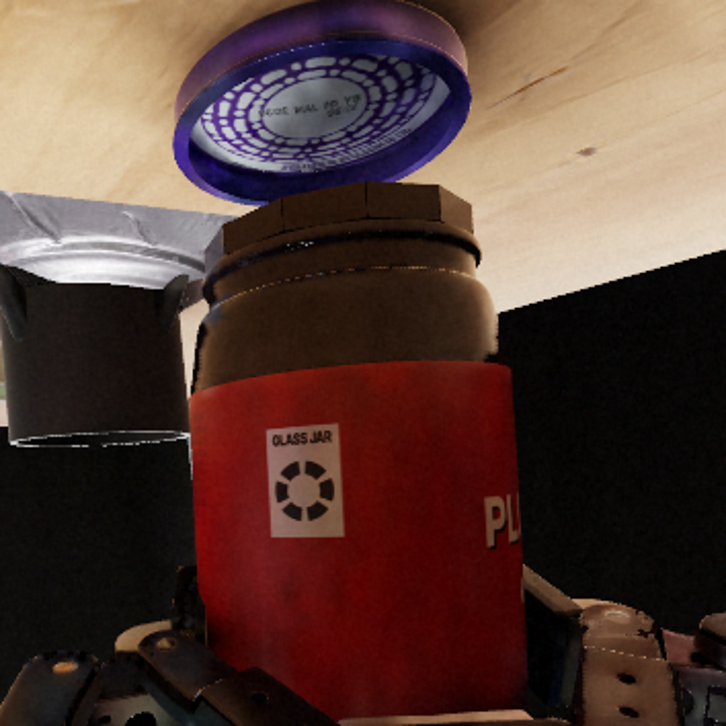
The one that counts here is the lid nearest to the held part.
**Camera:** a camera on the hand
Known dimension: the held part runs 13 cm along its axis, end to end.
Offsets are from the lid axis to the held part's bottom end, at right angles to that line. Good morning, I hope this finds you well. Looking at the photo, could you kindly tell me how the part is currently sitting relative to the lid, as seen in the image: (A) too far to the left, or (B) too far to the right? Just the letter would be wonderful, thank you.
B
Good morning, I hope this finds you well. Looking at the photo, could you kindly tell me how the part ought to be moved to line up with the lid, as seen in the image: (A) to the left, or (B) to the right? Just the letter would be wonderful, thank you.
A
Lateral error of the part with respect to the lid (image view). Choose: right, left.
Right
